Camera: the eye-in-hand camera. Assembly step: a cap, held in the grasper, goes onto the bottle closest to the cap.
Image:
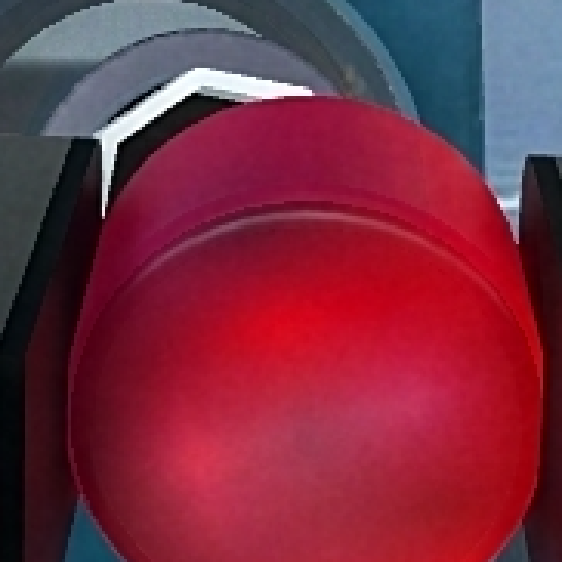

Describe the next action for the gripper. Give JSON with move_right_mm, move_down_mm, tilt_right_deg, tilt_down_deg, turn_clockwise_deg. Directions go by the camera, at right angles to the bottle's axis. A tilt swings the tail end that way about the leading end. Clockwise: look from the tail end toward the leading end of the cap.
{"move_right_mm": -2.2, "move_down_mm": -5.2, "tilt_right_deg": 7, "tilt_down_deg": -19, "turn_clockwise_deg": 0}
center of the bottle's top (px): (228, 215)
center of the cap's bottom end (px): (306, 303)
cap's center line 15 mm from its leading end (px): (306, 399)
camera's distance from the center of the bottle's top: 19.2 cm
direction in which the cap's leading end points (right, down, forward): [0.01, -0.22, 0.98]

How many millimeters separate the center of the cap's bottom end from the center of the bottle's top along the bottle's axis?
Unclear when looking along the axis: roughly 28 to 48 mm. A side view would settle it.
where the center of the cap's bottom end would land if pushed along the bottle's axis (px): (254, 279)
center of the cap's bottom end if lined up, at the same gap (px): (274, 227)
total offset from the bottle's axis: 5.6 mm
